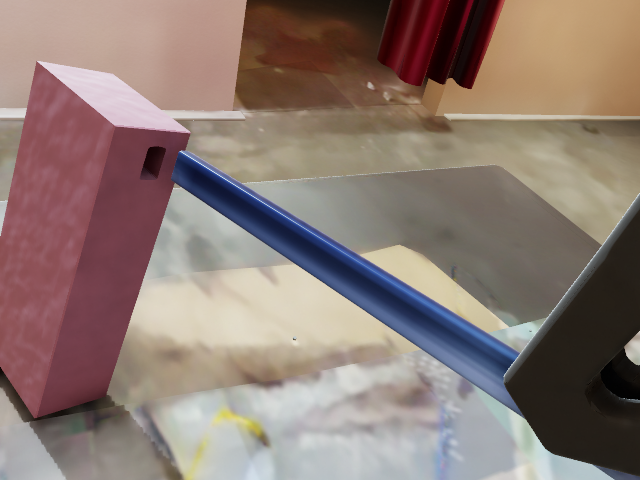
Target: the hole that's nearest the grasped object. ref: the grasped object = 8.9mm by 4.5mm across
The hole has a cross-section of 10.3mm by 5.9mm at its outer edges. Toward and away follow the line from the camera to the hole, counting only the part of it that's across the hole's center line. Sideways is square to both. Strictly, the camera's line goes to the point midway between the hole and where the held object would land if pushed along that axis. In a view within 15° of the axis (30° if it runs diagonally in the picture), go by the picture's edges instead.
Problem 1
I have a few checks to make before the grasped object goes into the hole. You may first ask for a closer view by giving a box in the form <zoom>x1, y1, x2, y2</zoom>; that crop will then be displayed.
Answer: <zoom>120, 90, 290, 260</zoom>
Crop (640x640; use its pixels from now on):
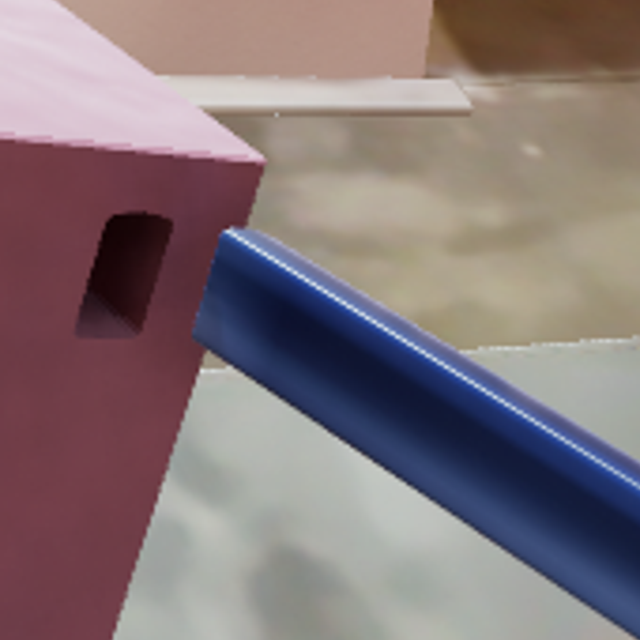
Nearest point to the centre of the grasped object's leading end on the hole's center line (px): [176, 320]
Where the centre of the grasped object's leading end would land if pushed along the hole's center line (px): [176, 242]
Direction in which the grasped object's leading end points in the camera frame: [-0.71, -0.44, 0.55]
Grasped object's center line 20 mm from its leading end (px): [401, 395]
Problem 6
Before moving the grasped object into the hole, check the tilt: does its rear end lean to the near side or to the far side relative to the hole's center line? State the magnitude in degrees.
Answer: 4° to the near side
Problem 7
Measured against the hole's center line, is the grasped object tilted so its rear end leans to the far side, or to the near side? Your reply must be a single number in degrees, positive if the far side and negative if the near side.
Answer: -4
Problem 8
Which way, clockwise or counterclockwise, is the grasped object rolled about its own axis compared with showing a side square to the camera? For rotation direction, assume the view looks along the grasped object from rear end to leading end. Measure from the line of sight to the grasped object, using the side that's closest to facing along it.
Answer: Counterclockwise
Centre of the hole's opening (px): [124, 276]
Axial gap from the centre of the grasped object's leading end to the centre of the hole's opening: 6.8 mm
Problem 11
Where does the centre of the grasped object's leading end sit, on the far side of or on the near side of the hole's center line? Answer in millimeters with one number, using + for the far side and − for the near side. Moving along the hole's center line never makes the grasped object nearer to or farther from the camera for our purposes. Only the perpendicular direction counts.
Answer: 1.8
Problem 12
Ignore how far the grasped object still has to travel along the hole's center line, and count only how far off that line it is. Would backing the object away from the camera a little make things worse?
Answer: Yes
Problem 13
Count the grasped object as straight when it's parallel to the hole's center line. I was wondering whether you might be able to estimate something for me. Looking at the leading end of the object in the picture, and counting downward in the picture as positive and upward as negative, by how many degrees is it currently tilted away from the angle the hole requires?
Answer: +4°
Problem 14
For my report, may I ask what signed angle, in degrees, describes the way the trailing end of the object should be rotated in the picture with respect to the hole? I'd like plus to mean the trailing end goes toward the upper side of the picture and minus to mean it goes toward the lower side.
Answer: -4°
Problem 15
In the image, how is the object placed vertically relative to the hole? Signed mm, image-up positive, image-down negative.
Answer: +4.3 mm
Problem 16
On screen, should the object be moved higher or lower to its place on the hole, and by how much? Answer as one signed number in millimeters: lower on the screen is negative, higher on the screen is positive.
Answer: -4.3 mm
